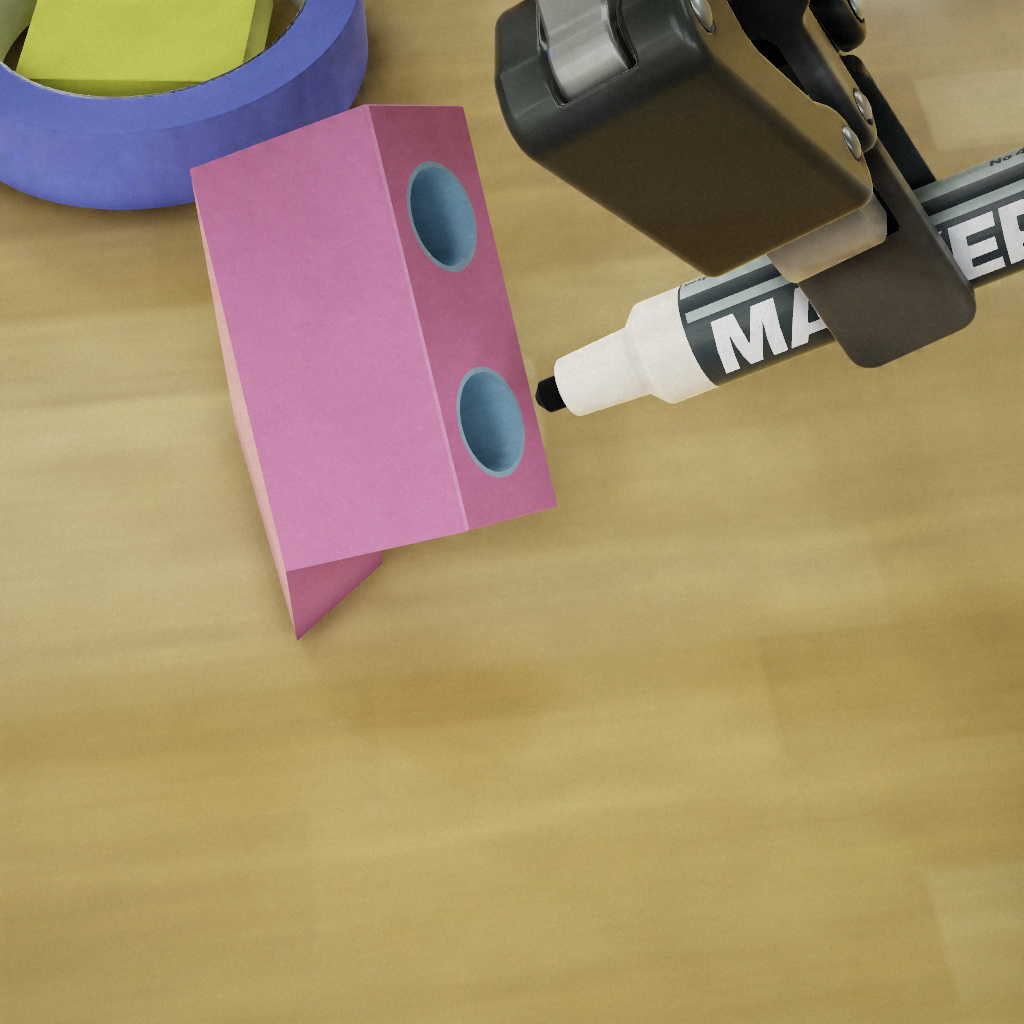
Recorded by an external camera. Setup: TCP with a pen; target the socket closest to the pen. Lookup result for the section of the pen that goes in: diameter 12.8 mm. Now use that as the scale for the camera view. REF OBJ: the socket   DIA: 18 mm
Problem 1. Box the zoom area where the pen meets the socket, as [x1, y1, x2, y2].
[430, 150, 910, 630]
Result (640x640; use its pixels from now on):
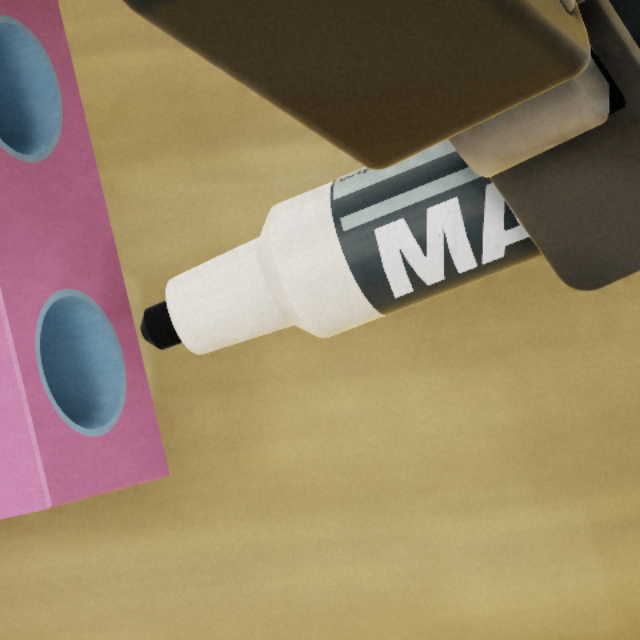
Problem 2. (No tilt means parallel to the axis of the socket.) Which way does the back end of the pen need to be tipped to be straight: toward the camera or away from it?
The back end needs to be tipped toward the camera.
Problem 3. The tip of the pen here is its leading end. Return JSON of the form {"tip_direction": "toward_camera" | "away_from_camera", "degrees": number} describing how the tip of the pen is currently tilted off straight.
{"tip_direction": "toward_camera", "degrees": 12.8}
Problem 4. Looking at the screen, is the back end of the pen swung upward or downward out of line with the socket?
upward
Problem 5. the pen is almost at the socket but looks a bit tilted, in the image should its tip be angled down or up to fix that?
its tip should be angled up.
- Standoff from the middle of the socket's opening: 13.5 mm
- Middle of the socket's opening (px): (81, 362)
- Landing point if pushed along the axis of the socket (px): (61, 354)
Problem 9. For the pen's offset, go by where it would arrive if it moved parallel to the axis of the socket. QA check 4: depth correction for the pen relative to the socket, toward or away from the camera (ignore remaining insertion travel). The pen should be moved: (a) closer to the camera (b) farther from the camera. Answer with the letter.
b
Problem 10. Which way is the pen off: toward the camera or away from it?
Toward the camera, 4.0 mm.
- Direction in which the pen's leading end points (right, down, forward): [-0.87, 0.32, 0.37]
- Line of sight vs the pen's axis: 69.8°
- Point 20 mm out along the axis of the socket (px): (205, 330)
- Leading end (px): (144, 332)
